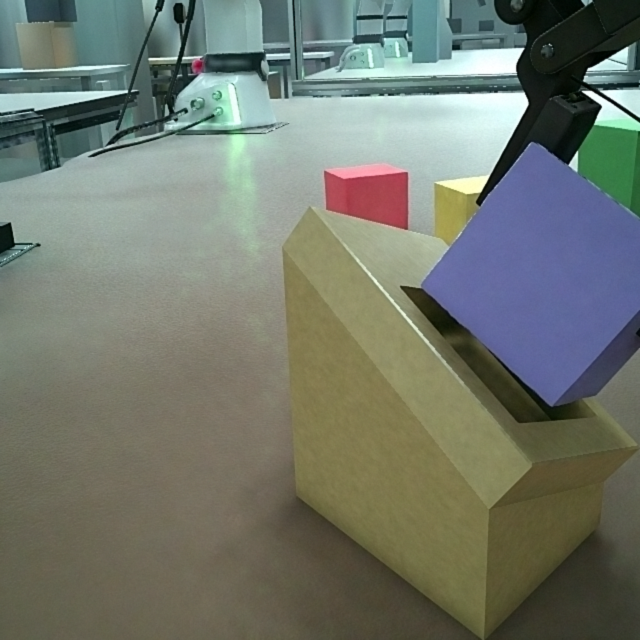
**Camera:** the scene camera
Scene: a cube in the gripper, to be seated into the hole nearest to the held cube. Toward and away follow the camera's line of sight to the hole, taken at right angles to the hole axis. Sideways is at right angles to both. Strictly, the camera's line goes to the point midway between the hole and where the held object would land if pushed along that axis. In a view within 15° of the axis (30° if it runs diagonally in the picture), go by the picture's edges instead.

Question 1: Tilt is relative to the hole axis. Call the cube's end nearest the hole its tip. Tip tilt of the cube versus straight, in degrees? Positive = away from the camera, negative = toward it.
-5°
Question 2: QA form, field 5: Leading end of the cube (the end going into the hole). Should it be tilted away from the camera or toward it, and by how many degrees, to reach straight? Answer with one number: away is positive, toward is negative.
5°
